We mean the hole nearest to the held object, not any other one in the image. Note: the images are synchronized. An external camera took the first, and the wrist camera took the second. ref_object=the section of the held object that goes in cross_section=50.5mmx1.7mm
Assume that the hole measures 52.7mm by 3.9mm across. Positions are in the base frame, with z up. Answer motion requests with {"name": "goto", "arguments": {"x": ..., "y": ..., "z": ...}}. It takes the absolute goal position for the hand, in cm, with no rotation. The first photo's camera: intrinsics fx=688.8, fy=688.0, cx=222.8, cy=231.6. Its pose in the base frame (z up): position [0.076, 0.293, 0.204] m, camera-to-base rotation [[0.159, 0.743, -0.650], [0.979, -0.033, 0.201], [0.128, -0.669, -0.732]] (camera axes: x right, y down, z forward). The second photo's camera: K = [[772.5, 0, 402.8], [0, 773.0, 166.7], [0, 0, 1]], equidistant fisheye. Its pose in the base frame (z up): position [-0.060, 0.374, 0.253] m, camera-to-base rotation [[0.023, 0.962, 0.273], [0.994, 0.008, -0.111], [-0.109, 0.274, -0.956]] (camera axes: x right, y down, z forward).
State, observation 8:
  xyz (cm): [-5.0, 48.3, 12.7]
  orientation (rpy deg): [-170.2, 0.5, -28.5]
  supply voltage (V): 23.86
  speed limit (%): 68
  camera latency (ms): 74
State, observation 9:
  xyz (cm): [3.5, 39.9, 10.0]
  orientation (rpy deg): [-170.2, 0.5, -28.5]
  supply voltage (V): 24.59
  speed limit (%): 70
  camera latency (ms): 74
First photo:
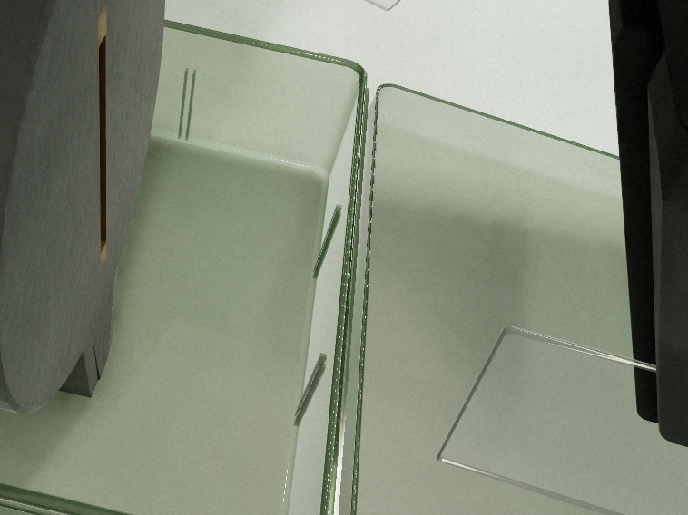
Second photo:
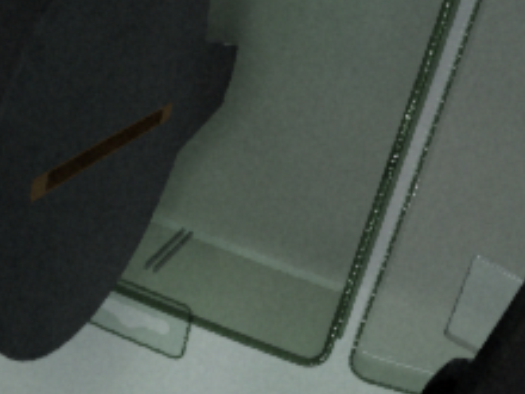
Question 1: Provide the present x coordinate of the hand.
3.5
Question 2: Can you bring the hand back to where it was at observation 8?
{"name": "goto", "arguments": {"x": -5.0, "y": 48.3, "z": 12.7}}
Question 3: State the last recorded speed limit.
70%
